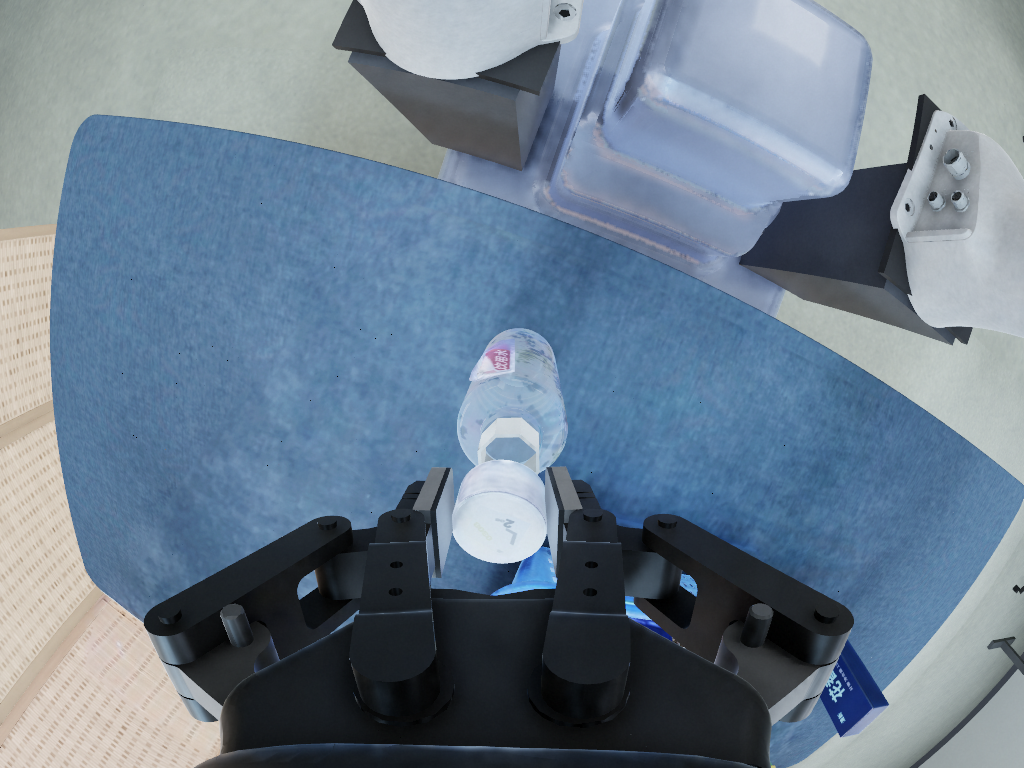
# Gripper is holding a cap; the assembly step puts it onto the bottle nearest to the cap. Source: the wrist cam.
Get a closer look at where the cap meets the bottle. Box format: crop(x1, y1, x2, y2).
crop(420, 390, 580, 550)
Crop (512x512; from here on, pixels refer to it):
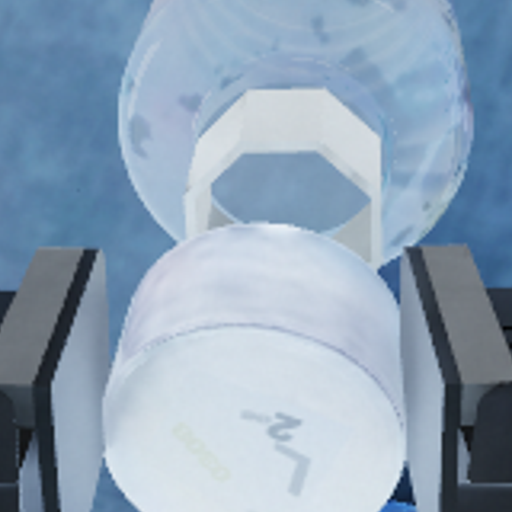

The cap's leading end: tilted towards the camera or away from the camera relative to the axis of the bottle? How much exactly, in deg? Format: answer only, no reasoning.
4° towards

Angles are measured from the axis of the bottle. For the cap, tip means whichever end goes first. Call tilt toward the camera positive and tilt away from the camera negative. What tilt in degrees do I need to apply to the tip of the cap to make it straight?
-4°

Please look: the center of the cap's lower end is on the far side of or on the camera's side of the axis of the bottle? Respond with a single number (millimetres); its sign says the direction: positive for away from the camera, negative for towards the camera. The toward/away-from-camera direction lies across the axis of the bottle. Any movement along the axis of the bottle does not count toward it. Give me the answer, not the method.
3.3

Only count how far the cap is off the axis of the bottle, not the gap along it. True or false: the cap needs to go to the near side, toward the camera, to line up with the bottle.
True
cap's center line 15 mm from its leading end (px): [255, 414]
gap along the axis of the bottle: 21.2 mm

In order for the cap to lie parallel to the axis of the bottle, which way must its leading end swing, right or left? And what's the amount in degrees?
1° left
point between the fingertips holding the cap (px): [252, 354]
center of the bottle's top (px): [282, 231]
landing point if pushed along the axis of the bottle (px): [275, 252]
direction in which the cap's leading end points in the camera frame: [0.06, -0.37, 0.93]
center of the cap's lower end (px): [266, 336]
